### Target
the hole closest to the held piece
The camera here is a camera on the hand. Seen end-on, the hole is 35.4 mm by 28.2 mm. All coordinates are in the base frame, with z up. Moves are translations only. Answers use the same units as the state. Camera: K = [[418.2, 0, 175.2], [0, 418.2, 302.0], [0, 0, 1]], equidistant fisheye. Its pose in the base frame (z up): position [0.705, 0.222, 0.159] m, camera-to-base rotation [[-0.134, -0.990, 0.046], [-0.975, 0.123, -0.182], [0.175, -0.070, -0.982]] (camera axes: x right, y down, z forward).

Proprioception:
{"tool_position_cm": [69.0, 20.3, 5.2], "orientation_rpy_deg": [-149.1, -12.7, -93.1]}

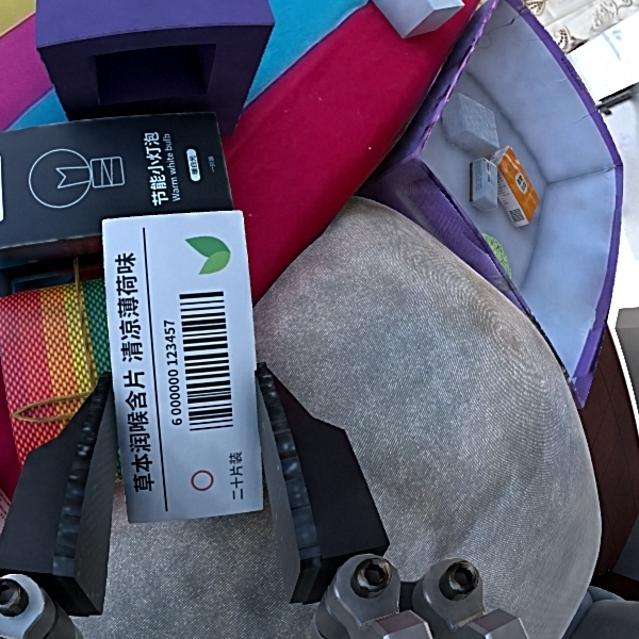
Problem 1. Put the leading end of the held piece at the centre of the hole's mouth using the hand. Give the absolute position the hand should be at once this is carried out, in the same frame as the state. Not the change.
[73.7, 20.2, 5.3]
